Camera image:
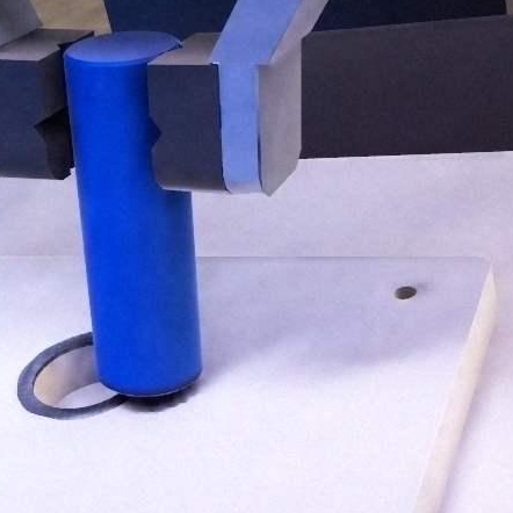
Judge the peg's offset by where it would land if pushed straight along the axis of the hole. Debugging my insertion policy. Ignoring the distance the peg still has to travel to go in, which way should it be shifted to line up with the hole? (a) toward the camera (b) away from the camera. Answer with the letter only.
b
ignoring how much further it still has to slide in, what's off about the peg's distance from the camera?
it's too close
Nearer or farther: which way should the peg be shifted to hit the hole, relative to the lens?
Farther
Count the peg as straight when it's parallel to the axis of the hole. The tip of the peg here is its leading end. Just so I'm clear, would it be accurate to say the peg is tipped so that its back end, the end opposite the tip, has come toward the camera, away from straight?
No
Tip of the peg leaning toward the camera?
Yes
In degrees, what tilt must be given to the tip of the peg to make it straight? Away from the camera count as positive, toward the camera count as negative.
+5°
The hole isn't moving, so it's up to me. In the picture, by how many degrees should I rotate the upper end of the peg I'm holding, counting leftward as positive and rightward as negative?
10°
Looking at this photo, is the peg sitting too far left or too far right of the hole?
It's sitting too far right.
